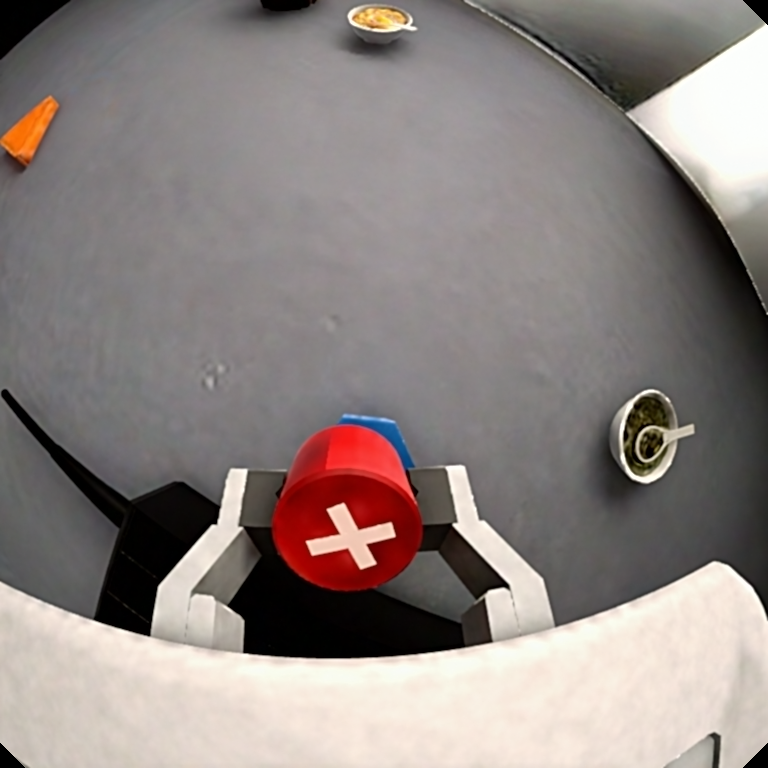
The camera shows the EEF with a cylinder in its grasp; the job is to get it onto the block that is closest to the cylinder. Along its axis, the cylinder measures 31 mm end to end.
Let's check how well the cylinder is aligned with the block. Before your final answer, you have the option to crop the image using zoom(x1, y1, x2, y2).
zoom(260, 330, 480, 550)
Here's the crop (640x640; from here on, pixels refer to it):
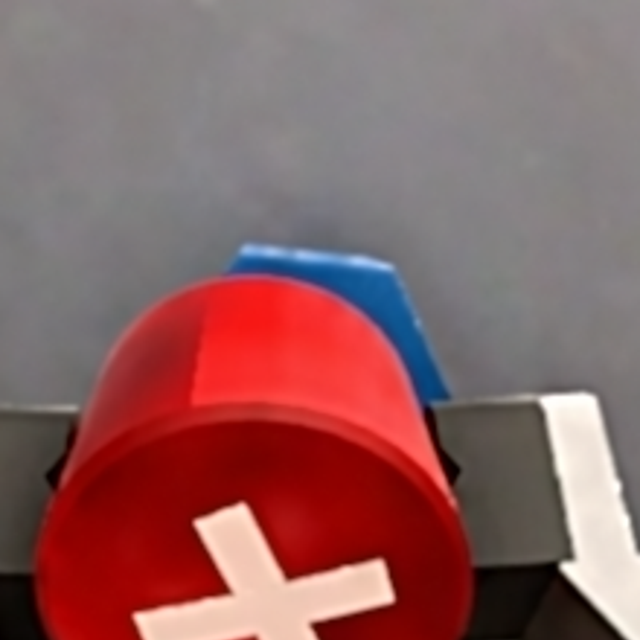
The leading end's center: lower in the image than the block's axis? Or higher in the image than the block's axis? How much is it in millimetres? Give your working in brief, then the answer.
Leading end at x=254, y=428, block at x=304, y=393
Gap along the axis ≈ 11.4 mm
Pushed straight on, it lands at x=255, y=407
Its miss has a component of 13.4 px toward the bottom of the picture
Scale that way ≈ 9.19 px/mm
Offset = 13.4 / 9.19 = 1.5 mm
=> 1.5 mm lower
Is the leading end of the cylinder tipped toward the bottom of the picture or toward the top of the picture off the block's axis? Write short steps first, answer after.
Leading end at x=254, y=428
30 mm back along its center line: x=254, y=600
If it were straight, that would be at x=250, y=515
The difference has a component of 88.9 px toward the bottom of the picture
At about 13.49 px/mm, that's 88.9 / 13.49 = 6.6 mm
Its rear end leans asin(6.6 / 30) = 13° that way, so its leading end points toward the top of the picture
=> Up
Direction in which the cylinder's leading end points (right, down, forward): [-0.09, -0.16, 0.98]
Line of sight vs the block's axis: 10°
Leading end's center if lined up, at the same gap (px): x=308, y=413
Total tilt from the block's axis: 13°
